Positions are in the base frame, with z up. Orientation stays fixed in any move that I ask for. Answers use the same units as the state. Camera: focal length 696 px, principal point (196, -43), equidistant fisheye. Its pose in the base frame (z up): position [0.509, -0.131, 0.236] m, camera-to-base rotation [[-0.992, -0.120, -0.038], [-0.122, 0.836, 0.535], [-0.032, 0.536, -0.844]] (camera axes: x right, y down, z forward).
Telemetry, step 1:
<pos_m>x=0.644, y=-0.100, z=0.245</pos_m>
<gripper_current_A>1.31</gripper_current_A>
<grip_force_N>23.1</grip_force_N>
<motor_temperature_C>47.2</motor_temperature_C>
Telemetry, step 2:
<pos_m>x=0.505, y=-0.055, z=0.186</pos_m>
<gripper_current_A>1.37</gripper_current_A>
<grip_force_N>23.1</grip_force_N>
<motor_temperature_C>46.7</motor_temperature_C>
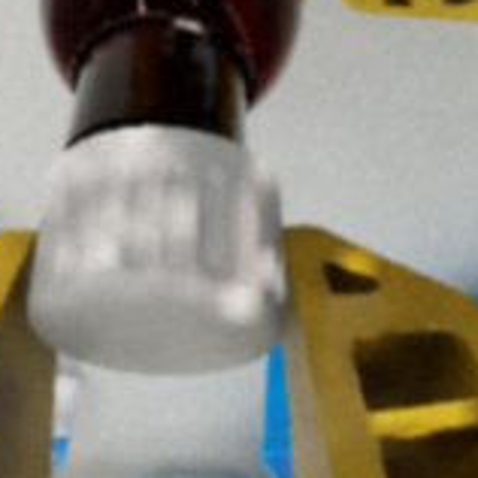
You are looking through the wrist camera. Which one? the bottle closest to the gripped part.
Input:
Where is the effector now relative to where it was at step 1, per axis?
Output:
x=-0.139, y=0.045, z=-0.059
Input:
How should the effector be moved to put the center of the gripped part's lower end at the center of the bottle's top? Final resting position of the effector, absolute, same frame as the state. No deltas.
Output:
x=0.507, y=-0.052, z=0.181
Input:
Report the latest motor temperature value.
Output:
46.7 C
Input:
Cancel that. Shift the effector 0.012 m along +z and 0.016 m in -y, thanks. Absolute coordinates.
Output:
x=0.505, y=-0.071, z=0.198
